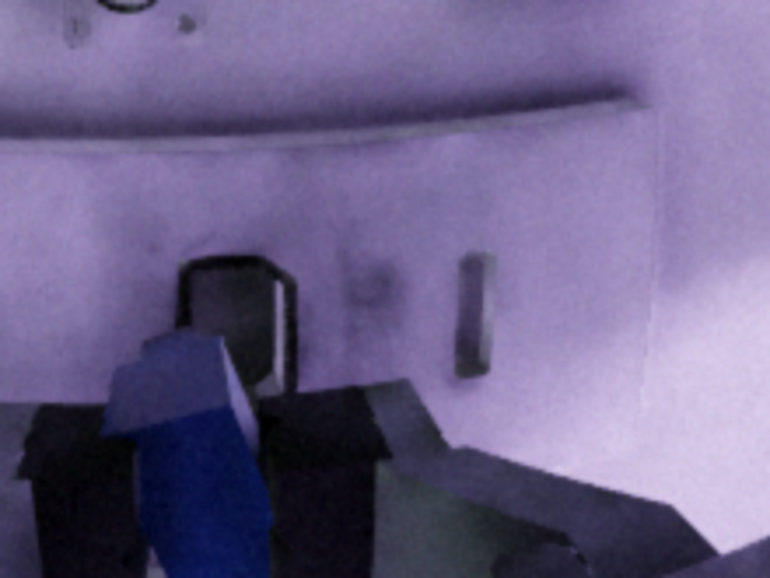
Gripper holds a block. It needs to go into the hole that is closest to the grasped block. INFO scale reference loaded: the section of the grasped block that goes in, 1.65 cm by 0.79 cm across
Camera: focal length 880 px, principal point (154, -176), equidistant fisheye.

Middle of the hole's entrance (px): (237, 345)
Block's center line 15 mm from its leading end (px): (199, 451)
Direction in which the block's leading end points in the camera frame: [0.03, 0.17, 0.98]
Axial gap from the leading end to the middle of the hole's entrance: 2.7 mm
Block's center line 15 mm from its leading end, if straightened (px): (200, 451)
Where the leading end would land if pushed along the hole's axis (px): (195, 379)
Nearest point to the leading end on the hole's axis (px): (239, 354)

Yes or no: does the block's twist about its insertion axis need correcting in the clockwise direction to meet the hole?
Yes

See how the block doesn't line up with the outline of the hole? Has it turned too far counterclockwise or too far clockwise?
counterclockwise

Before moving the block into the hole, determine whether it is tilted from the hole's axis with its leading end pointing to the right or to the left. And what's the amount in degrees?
0°

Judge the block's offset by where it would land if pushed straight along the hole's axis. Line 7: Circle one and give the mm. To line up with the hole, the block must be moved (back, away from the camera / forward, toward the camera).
Forward, toward the camera, 3.9 mm

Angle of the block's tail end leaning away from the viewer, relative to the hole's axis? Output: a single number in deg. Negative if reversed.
0

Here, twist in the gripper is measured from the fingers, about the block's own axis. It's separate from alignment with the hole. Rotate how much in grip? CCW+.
-17°

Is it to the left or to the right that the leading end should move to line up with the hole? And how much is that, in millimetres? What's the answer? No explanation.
5.3 mm right

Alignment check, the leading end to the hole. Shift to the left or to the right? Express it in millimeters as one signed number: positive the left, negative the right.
-5.3
